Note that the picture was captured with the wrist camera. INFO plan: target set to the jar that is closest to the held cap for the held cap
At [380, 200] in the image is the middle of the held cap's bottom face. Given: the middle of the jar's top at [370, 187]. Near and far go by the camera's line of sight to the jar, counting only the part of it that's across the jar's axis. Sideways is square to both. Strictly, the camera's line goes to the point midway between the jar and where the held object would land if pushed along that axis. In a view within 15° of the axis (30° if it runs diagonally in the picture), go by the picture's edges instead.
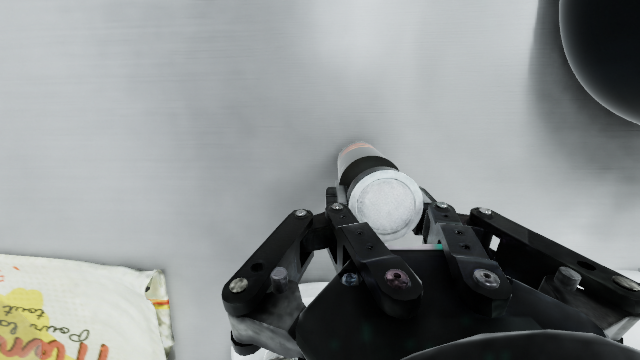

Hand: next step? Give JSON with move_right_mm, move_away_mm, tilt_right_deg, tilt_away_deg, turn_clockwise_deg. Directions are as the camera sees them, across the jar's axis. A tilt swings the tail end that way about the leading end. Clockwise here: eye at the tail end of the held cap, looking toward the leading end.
{"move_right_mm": -1.4, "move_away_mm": -6.1, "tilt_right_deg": -5, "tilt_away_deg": 1, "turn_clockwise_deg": 0}
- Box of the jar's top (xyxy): [338, 155, 403, 217]
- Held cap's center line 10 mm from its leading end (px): [384, 205]
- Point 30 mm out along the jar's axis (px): [379, 204]
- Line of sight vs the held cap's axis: 21°
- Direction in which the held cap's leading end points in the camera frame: [0.00, -0.20, 0.98]
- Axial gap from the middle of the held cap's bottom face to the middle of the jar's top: 11.3 mm
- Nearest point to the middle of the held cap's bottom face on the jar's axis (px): [373, 192]
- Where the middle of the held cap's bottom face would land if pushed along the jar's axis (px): [377, 194]
